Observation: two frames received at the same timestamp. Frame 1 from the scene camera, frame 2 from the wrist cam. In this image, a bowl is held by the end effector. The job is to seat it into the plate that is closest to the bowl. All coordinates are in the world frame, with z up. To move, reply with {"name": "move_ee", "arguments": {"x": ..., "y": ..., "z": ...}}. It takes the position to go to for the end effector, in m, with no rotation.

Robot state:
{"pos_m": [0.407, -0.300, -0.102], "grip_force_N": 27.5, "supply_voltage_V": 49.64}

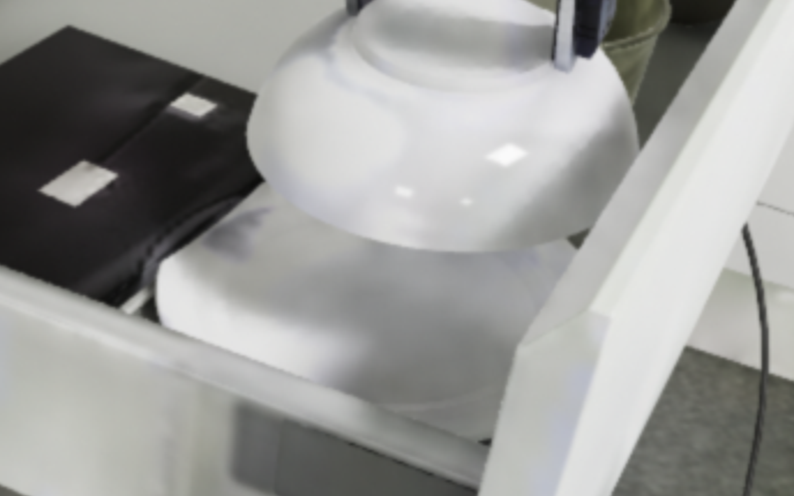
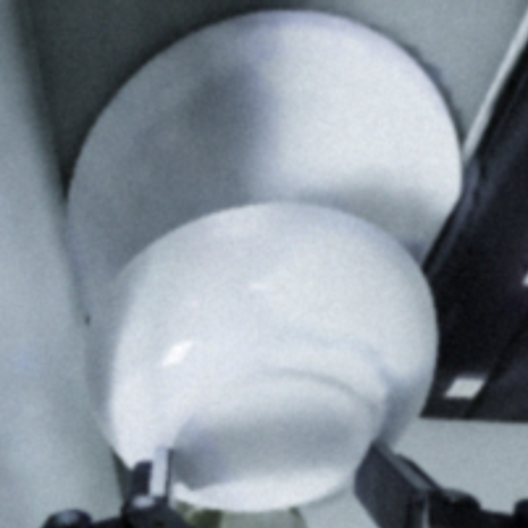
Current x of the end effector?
0.407 m
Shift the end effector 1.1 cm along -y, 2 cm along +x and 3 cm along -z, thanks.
{"name": "move_ee", "arguments": {"x": 0.427, "y": -0.311, "z": -0.132}}
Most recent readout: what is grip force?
27.5 N
